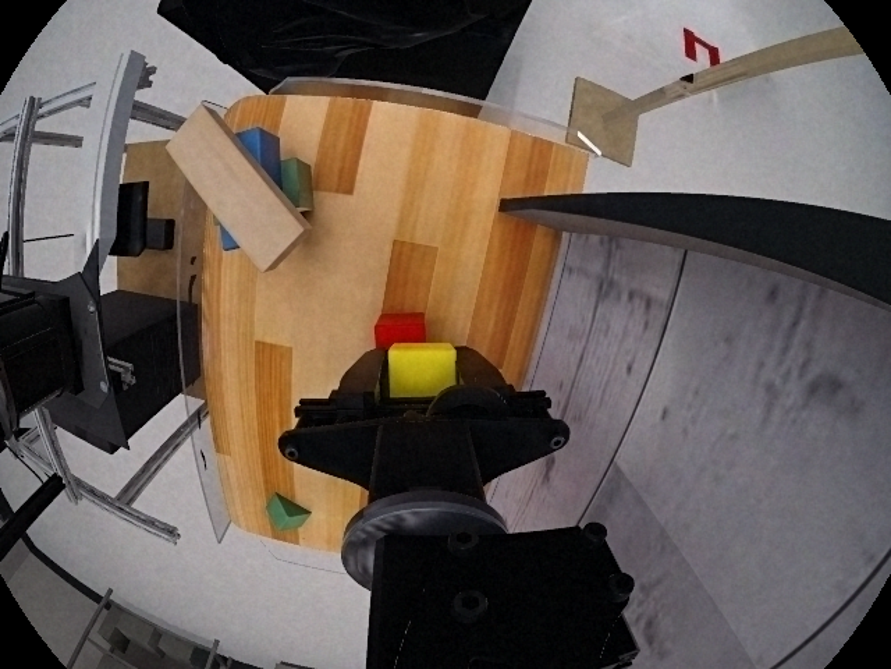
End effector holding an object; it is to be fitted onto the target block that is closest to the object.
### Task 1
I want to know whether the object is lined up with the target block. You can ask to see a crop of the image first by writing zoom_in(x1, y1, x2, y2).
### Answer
zoom_in(360, 300, 500, 440)
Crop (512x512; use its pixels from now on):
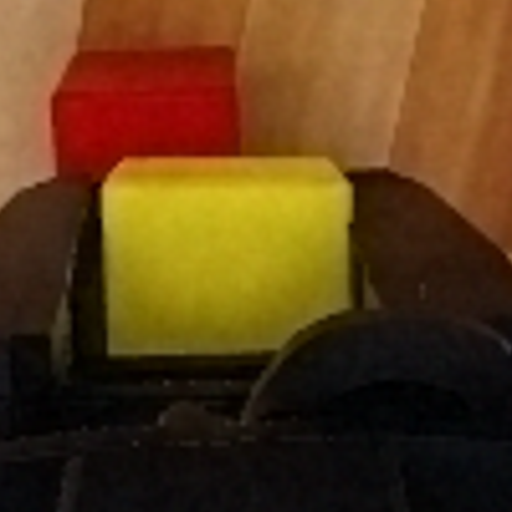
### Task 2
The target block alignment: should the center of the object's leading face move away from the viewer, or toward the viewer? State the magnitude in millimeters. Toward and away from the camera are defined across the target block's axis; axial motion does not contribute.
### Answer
Toward, 2 mm
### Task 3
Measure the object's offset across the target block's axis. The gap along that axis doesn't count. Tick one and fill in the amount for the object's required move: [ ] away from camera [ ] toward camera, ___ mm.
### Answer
Toward camera, 2 mm
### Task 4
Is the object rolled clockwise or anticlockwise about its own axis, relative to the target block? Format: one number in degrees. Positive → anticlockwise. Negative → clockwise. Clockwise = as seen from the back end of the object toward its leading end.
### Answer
-2
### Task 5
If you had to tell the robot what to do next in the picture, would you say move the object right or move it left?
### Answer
I'd say move it left.
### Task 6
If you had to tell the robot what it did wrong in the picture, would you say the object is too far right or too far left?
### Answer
I'd say it's too far right.
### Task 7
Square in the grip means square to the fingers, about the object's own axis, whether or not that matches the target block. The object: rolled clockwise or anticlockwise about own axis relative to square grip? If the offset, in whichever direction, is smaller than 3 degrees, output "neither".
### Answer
neither
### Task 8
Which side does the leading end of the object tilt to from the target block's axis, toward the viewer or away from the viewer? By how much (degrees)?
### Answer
Away, 14 degrees
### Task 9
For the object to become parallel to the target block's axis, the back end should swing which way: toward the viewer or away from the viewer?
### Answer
Away
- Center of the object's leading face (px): (225, 260)
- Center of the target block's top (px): (147, 179)
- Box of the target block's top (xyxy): [48, 88, 243, 265]
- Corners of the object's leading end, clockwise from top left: (118, 158), (330, 157), (329, 358), (121, 359)
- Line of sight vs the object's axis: 10 degrees
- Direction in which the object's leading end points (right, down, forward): [-0.08, -0.07, 0.99]
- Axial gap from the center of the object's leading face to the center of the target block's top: 26 mm
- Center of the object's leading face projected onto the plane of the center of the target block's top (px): (223, 195)
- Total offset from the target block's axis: 12 mm
